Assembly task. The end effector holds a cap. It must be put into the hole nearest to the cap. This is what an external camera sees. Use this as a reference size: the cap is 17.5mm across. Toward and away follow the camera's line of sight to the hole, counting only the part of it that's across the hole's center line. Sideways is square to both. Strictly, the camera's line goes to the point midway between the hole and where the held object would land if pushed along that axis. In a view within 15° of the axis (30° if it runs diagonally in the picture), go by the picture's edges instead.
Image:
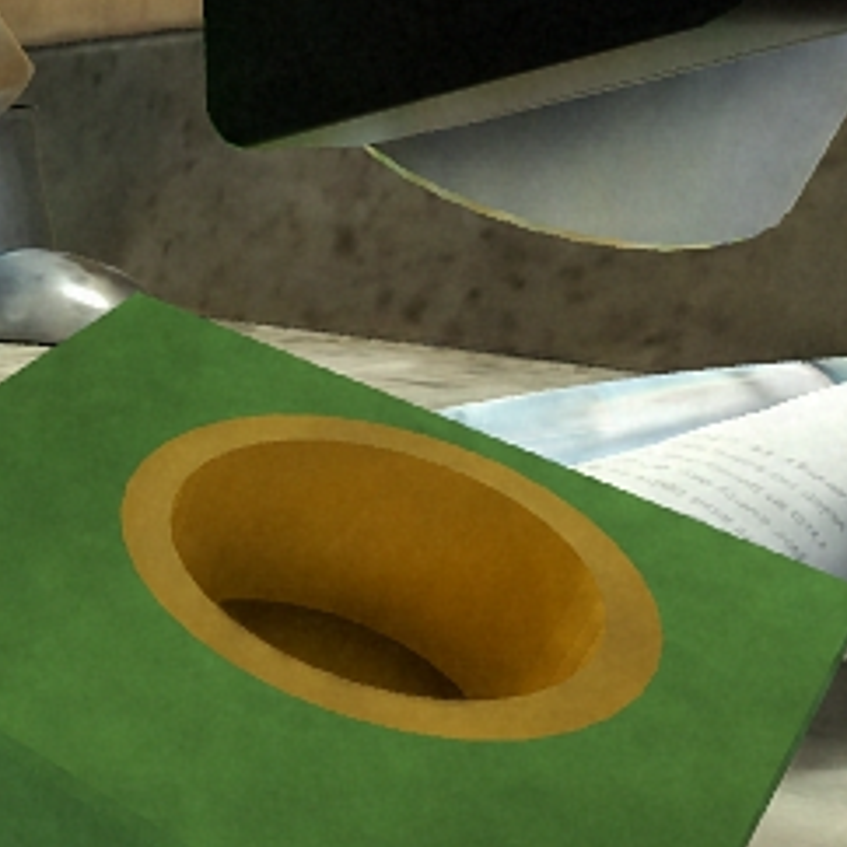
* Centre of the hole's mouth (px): (380, 556)
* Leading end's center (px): (544, 140)
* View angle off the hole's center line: 57°
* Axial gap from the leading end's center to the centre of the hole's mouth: 22.6 mm
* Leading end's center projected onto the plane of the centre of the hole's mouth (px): (343, 582)
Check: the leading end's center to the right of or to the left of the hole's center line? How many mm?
1.0 mm left
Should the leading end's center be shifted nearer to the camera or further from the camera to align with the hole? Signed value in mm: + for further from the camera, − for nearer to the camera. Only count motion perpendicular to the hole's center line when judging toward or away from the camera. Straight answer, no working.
3.3
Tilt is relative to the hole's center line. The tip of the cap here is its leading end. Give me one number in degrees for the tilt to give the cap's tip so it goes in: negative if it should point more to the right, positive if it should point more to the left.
-4°
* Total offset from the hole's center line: 3.4 mm
